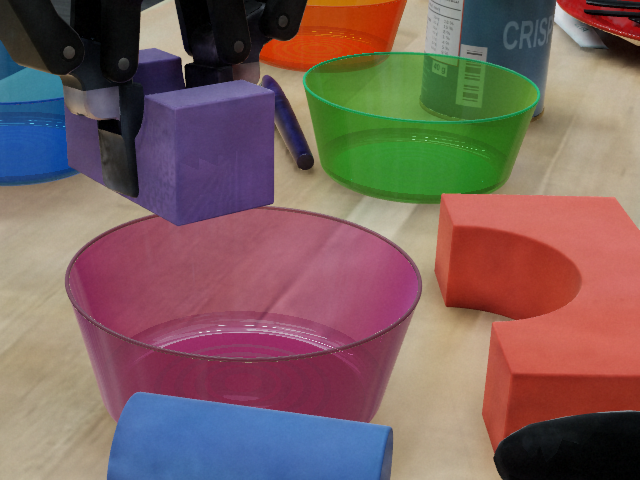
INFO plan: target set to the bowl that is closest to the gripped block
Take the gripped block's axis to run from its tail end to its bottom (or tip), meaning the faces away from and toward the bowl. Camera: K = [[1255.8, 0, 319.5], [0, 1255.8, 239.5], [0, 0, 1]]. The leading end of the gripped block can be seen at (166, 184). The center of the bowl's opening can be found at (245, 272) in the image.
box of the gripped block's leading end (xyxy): [67, 148, 275, 228]
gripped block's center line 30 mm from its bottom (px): (164, 99)
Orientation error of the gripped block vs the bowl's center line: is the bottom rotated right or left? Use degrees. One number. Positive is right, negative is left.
1
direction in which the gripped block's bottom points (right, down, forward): [-0.02, 0.93, 0.37]
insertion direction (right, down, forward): [-0.04, 0.91, 0.41]
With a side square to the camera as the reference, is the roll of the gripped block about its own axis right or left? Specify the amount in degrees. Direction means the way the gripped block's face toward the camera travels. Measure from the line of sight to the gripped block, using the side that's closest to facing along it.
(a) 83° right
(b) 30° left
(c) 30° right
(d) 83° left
c
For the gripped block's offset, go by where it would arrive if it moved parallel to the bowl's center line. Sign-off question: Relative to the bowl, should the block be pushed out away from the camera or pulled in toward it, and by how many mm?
In toward the camera, 19.8 mm
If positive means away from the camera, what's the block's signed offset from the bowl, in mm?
+19.8 mm
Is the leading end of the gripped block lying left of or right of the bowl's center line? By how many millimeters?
left, 26.6 mm
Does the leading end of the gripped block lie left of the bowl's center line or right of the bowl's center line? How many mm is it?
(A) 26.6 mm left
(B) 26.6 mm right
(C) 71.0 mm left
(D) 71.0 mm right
A
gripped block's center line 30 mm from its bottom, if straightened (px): (166, 100)
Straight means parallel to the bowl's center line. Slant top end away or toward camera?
toward
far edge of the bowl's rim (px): (241, 206)
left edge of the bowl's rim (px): (69, 272)
